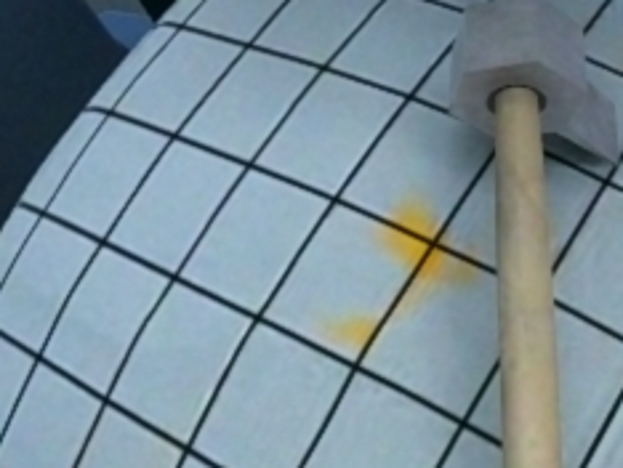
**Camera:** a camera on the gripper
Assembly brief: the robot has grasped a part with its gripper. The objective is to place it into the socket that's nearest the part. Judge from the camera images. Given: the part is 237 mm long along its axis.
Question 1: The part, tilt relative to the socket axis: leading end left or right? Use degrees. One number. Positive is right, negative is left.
-1.3
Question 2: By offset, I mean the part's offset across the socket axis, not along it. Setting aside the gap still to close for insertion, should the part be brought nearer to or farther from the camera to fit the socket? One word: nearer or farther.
farther
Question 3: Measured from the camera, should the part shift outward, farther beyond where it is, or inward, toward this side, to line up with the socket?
Outward
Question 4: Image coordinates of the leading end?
x=516, y=96
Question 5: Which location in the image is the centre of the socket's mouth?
x=516, y=103
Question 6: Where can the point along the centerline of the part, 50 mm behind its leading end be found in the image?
x=521, y=247
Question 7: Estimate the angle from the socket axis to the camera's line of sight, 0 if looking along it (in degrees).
51.8 degrees
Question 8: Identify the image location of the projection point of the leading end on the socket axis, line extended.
x=516, y=103
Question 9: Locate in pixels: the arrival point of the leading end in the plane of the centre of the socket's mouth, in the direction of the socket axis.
x=516, y=95
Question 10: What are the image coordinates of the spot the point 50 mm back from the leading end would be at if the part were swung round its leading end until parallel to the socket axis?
x=516, y=245
